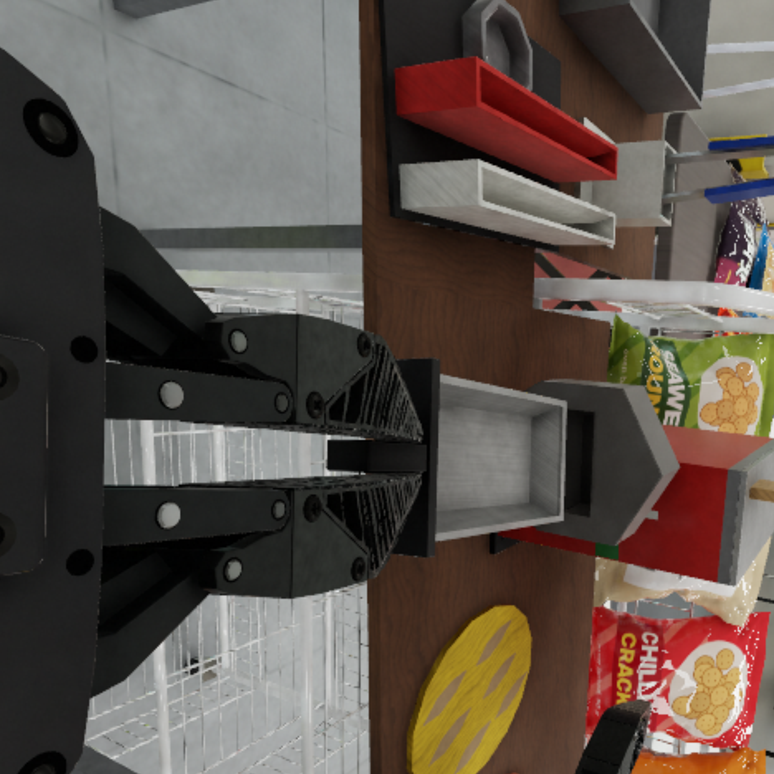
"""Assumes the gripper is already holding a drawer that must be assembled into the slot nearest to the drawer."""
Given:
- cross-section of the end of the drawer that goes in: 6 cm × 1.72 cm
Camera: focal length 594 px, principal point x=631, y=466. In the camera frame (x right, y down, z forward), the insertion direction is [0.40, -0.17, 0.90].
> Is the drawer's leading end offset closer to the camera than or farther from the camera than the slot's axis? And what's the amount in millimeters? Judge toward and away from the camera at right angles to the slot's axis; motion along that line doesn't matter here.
Closer, 11.4 mm
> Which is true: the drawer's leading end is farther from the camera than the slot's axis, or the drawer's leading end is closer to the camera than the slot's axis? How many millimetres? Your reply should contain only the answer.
Closer, 11.4 mm
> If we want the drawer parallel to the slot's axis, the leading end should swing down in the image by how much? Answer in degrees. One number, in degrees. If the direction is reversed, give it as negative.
-9.3
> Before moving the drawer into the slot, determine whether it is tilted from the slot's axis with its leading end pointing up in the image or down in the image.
Down
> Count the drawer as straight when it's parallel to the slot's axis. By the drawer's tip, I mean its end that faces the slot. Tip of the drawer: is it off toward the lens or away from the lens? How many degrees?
Away from the lens, 3.8°
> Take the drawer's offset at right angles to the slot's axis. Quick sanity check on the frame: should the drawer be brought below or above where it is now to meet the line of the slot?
Below
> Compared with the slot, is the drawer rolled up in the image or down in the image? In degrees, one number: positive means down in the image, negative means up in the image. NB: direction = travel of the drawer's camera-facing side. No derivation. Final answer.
-6.0
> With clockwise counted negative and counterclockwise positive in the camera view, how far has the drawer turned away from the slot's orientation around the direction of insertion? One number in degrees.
+6.0°
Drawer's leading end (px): x=550, y=460
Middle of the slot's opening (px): x=577, y=463
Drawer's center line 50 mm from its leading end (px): x=490, y=459
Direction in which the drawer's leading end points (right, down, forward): [0.38, 0.00, 0.92]
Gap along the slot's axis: 44.3 mm
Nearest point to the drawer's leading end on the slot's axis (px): x=536, y=477
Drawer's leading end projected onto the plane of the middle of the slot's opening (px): x=590, y=448
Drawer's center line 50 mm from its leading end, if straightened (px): x=490, y=479
